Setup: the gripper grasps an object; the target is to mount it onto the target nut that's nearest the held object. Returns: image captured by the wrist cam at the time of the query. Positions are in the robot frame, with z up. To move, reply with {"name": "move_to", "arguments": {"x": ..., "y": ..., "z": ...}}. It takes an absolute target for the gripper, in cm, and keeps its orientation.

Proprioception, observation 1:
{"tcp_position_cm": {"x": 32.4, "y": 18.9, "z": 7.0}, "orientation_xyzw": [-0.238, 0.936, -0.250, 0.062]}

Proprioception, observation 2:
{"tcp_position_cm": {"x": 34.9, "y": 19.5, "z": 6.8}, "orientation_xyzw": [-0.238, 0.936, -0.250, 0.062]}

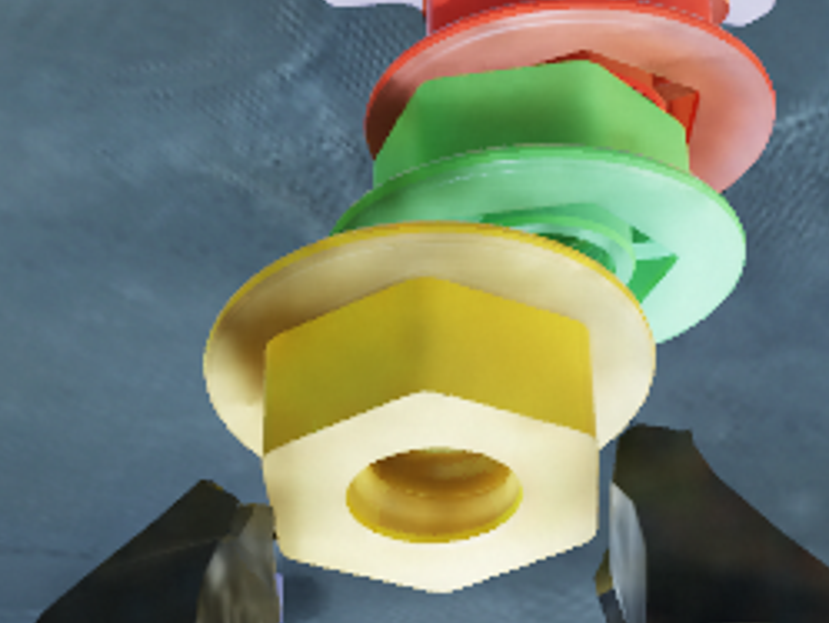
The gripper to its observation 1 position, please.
{"name": "move_to", "arguments": {"x": 32.4, "y": 18.9, "z": 7.0}}

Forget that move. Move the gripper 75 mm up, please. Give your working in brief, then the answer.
Now at {"x": 34.9, "y": 19.5, "z": 6.8}
Move by {"x": 0.0, "y": 0.0, "z": 7.5}
x: 34.9 + 0.0 = 34.9
y: 19.5 + 0.0 = 19.5
z: 6.8 + 7.5 = 14.3
Final answer: {"name": "move_to", "arguments": {"x": 34.9, "y": 19.5, "z": 14.3}}
